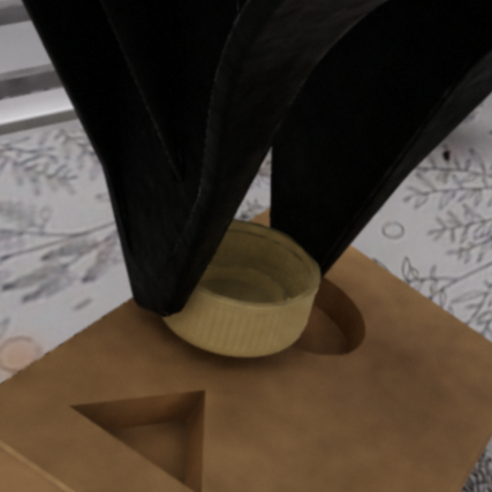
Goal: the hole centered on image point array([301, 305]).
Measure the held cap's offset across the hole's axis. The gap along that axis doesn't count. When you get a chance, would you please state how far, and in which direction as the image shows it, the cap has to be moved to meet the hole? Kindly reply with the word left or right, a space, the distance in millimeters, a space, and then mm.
right 11.9 mm
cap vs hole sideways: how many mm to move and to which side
11.9 mm, right
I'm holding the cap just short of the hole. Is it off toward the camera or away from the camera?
It's off toward the camera.
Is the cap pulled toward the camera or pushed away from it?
pulled
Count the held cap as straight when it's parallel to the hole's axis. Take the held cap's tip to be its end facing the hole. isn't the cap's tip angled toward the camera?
no
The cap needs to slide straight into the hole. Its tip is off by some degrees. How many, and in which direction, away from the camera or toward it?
3 degrees, away from the camera.
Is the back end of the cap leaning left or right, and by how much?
Left, 12°
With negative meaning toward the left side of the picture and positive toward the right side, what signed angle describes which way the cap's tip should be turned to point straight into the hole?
-12°
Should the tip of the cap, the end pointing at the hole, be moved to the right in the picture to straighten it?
No
